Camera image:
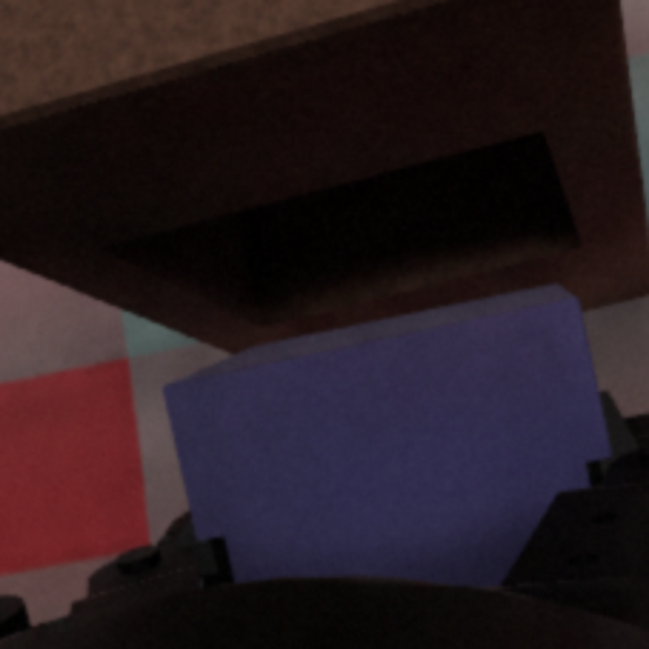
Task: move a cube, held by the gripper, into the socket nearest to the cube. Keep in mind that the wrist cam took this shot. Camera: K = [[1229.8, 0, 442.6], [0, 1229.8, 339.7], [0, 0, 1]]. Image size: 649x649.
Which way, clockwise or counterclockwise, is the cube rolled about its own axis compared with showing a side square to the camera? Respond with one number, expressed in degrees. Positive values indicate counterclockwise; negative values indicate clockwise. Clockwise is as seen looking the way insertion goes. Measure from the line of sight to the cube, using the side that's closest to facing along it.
6
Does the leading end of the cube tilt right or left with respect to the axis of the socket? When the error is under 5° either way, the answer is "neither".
neither
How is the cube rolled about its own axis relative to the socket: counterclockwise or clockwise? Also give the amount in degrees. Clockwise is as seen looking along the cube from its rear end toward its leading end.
Clockwise, 5°
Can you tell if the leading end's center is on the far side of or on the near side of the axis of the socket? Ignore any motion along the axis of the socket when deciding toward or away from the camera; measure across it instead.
Far side
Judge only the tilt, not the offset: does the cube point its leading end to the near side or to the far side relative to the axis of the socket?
Near side
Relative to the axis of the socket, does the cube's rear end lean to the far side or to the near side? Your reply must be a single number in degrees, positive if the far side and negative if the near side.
15
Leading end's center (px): (388, 324)
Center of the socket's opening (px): (375, 247)
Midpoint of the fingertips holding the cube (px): (431, 503)
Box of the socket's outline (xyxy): [100, 129, 584, 327]
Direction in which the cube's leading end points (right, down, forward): [-0.21, -0.98, -0.06]
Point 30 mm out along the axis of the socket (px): (419, 462)
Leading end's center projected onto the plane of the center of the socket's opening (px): (374, 255)
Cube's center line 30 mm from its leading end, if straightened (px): (431, 539)
